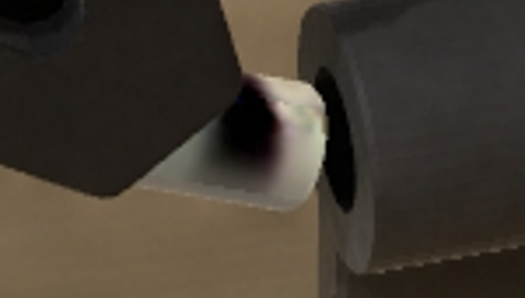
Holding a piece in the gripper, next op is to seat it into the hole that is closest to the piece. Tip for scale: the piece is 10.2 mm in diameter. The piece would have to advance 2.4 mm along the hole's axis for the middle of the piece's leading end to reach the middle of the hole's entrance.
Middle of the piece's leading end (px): (313, 150)
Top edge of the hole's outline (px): (321, 65)
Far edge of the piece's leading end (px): (290, 151)
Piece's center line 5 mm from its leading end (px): (256, 140)
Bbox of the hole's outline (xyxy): [314, 66, 355, 213]
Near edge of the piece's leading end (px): (338, 149)
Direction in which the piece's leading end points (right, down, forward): [0.93, 0.17, 0.32]
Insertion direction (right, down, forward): [0.97, -0.16, 0.19]
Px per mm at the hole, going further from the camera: 2.8
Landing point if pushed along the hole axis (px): (343, 145)
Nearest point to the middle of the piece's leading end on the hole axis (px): (305, 145)
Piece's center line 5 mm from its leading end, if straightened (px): (253, 161)
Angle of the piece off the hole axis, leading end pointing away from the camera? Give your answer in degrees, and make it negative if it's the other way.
10.0
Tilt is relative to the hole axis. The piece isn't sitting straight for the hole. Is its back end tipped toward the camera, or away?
Toward
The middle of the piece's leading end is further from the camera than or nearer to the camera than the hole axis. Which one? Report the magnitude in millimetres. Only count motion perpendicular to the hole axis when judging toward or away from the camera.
3 mm nearer
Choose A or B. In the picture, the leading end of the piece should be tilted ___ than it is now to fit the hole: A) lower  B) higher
B
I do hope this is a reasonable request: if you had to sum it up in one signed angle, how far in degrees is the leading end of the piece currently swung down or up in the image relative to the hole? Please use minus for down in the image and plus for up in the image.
-18.4°
